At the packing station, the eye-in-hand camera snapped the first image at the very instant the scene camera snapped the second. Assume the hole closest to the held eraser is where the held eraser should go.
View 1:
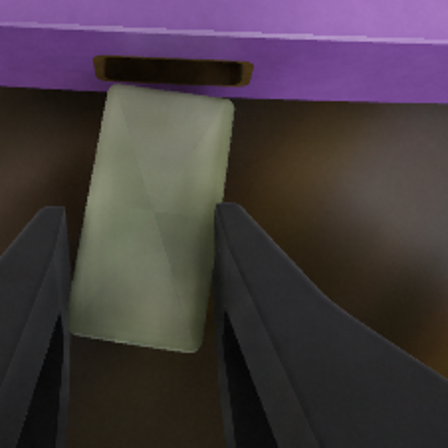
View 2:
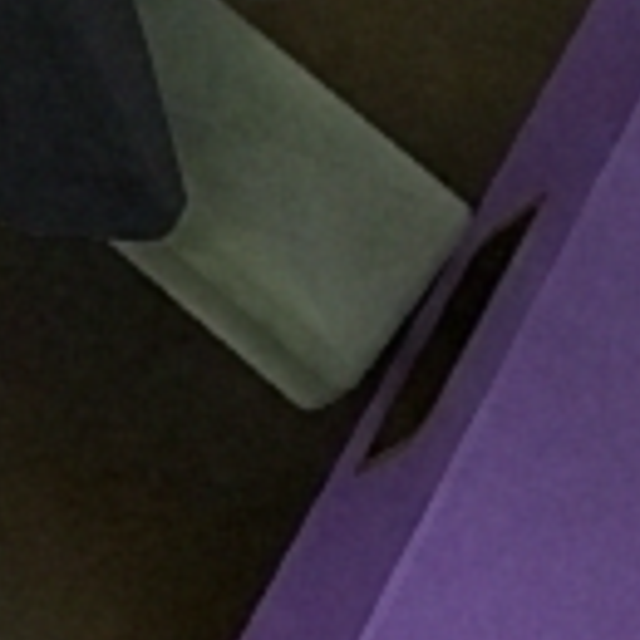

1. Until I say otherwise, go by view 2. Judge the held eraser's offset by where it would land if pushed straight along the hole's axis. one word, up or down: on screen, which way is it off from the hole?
down
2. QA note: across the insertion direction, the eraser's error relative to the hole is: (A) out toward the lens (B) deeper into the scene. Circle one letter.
B
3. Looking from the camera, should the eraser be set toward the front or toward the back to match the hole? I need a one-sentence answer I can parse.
It should be set toward the front.
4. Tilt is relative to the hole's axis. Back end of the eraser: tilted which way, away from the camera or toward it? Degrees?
Away from the camera, 2°
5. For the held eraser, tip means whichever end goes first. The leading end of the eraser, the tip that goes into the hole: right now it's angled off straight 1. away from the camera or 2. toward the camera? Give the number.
2
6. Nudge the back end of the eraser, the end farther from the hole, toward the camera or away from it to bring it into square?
Toward the camera
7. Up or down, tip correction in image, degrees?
Up 5°
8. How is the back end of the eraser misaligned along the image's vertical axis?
Tilted up
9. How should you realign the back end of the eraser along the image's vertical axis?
Tilt it down
